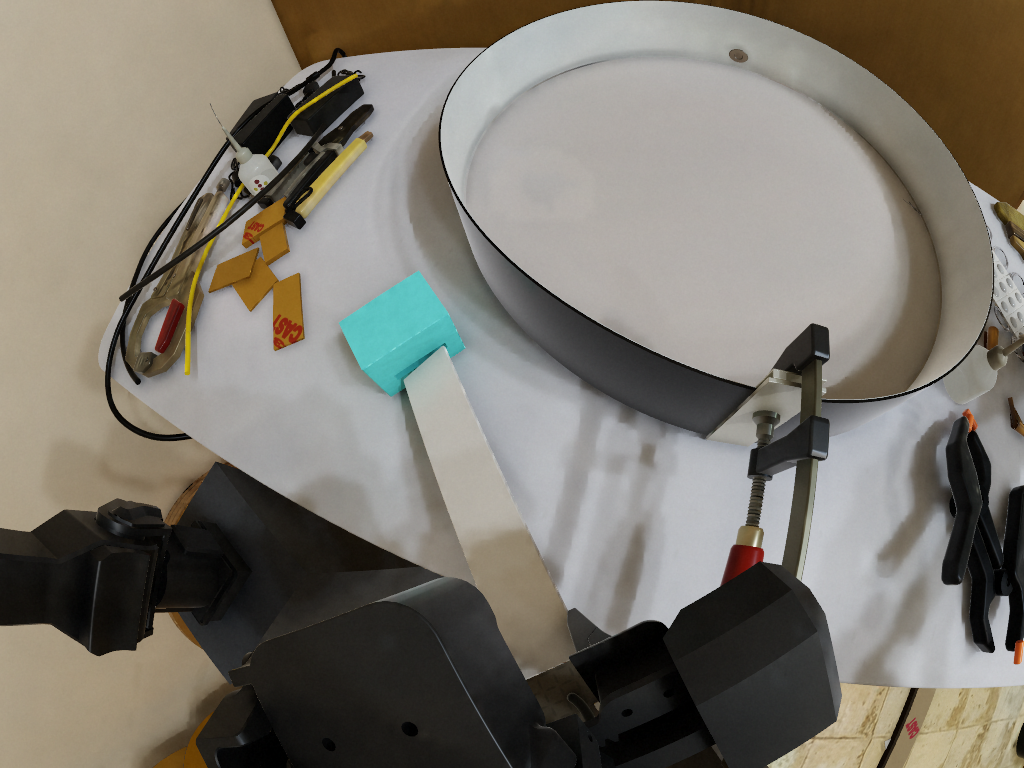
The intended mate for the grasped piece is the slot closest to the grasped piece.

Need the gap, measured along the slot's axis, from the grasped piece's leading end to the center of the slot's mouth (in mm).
5.8
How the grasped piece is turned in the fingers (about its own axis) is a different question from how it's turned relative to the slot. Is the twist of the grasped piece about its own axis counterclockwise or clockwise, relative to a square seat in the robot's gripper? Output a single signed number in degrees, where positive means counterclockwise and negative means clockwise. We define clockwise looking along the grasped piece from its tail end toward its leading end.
+12
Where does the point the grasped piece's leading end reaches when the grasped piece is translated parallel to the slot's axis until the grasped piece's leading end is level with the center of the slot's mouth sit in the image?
(420, 357)
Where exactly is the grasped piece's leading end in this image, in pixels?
(423, 363)
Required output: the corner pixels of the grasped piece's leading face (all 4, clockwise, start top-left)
(402, 379), (442, 344), (445, 346), (405, 380)
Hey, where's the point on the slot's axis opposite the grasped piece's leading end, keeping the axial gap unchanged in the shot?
(424, 367)
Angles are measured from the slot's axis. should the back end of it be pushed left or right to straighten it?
right
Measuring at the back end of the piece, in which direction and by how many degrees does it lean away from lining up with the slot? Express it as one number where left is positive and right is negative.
+8°
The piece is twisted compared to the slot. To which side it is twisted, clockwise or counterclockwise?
Counterclockwise
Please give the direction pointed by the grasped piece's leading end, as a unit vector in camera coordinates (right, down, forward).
[-0.38, -0.68, 0.62]
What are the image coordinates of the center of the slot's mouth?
(421, 361)
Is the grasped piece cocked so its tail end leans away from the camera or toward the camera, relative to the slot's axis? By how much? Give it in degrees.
16° toward
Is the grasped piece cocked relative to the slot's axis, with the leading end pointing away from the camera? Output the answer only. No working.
Yes
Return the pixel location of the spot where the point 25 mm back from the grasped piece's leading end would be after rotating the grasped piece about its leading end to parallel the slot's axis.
(440, 390)
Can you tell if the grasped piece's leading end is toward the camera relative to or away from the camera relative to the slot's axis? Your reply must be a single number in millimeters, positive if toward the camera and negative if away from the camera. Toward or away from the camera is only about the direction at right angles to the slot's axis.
+5.7
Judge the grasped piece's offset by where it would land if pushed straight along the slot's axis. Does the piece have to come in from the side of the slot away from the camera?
No
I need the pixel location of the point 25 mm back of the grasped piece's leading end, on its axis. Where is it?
(433, 388)
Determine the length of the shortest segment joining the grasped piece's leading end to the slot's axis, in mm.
5.8
